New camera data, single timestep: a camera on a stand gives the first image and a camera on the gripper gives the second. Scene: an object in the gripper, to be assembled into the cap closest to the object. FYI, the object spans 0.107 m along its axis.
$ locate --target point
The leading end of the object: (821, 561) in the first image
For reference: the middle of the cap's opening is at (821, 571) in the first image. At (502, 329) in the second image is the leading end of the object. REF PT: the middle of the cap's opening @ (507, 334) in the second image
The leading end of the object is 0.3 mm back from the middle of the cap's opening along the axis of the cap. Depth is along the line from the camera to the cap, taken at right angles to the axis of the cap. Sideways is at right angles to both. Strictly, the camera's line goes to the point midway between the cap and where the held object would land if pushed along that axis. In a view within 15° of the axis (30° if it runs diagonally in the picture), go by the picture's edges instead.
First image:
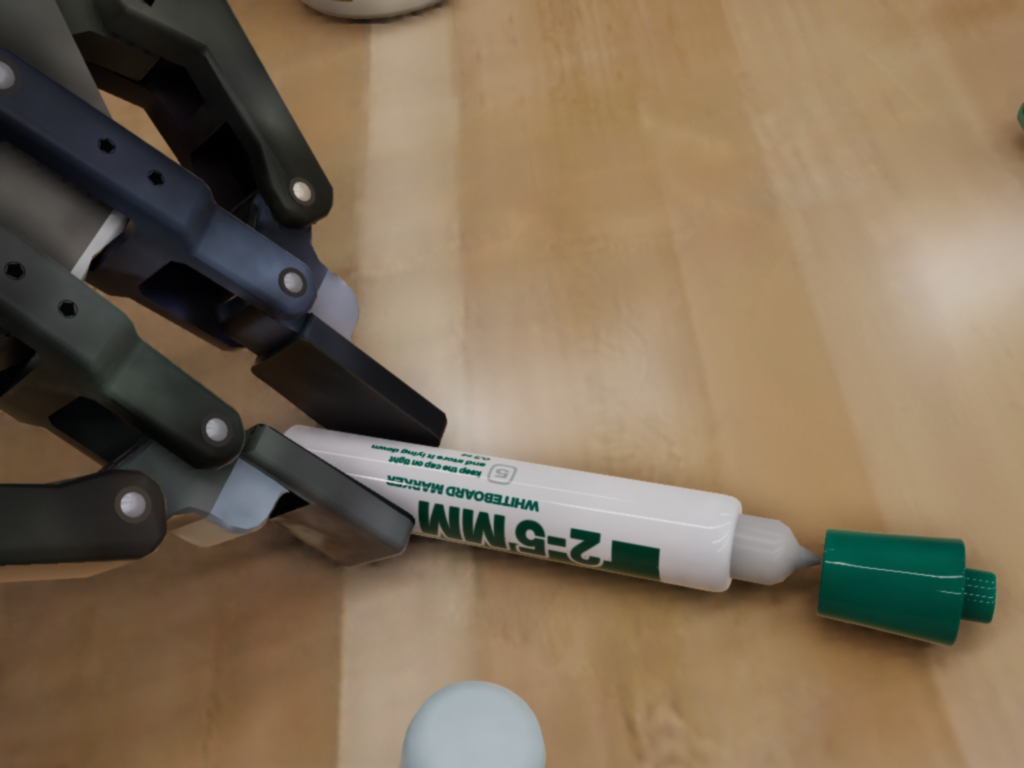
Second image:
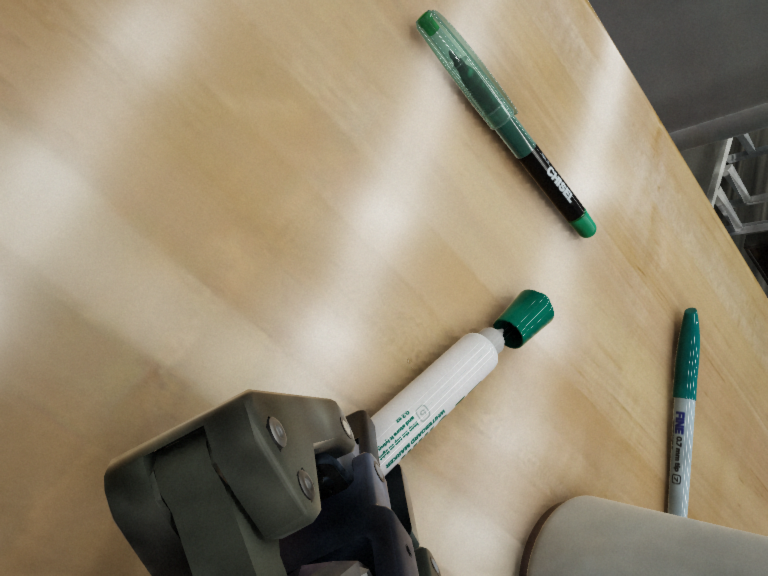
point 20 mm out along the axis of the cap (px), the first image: (706, 553)
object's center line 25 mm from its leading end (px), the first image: (680, 536)
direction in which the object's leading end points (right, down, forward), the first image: [0.94, 0.13, -0.31]
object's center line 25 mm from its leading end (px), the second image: (466, 363)
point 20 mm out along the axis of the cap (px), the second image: (479, 361)
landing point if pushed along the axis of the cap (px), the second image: (503, 329)
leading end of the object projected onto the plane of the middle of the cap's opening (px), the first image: (822, 561)
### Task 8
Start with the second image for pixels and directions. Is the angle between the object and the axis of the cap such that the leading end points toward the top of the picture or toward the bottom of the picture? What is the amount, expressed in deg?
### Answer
1 degree down
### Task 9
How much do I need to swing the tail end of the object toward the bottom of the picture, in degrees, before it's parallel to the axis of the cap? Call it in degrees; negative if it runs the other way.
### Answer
1
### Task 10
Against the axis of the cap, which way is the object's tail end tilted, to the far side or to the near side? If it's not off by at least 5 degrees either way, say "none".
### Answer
none
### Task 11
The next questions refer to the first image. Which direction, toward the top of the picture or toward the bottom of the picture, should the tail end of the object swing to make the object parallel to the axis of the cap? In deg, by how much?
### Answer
1 degree down
